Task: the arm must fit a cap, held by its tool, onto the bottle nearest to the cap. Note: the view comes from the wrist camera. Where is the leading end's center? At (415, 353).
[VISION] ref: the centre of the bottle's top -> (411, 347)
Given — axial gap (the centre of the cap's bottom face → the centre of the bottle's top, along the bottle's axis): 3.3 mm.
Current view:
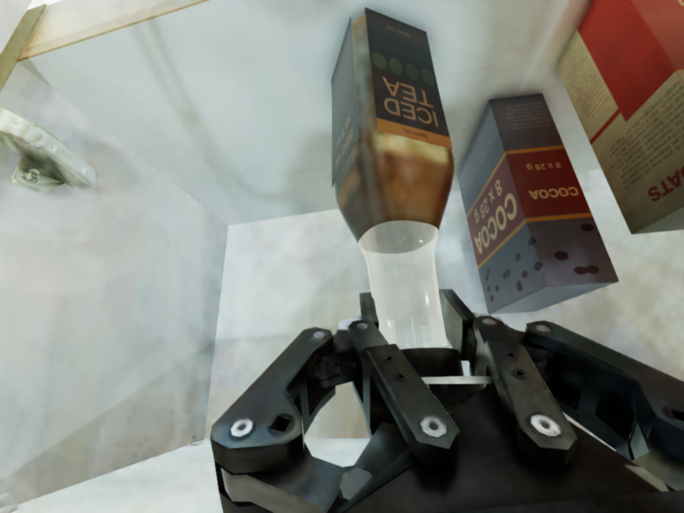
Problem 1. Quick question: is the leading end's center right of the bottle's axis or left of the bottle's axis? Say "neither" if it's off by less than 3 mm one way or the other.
neither
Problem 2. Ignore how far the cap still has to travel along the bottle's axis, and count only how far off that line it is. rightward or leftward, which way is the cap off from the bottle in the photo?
rightward
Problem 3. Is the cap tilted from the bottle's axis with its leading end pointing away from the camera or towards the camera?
away
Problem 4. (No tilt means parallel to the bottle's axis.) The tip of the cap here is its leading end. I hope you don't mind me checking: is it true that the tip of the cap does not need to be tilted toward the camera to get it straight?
No
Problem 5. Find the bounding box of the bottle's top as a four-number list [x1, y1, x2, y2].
[376, 344, 447, 349]
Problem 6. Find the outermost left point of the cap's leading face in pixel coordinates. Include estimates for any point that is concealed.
(374, 355)
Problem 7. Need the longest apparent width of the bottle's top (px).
71 px
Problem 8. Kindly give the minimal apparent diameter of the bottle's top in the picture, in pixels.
4 px
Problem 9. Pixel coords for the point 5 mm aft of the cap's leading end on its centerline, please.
(416, 364)
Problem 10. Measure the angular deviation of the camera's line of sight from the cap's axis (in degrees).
84°
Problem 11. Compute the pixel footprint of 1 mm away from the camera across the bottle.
0.1
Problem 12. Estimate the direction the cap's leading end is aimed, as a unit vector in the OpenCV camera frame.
[-0.02, -0.90, 0.43]
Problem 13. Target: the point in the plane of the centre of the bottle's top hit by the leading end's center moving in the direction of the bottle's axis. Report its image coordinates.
(414, 346)
